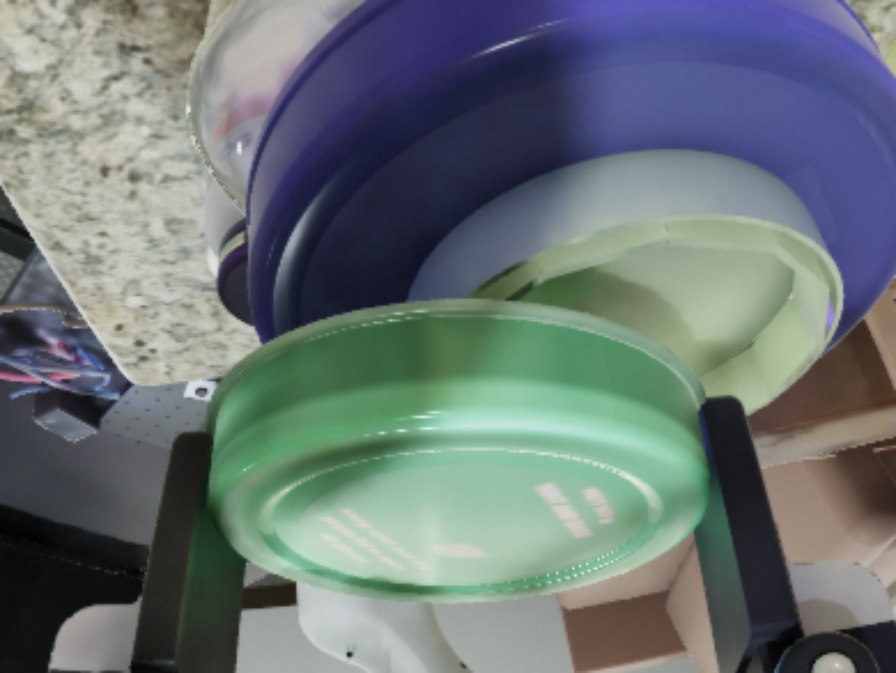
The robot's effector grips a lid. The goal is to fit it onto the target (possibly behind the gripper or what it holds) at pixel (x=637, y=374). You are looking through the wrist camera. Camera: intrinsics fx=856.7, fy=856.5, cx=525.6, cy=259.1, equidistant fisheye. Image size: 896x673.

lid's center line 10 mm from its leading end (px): [460, 507]
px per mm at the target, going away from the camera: 3.3
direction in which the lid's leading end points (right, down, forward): [-0.07, -0.78, 0.62]
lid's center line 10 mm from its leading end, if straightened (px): [467, 506]
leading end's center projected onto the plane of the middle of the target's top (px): [452, 409]
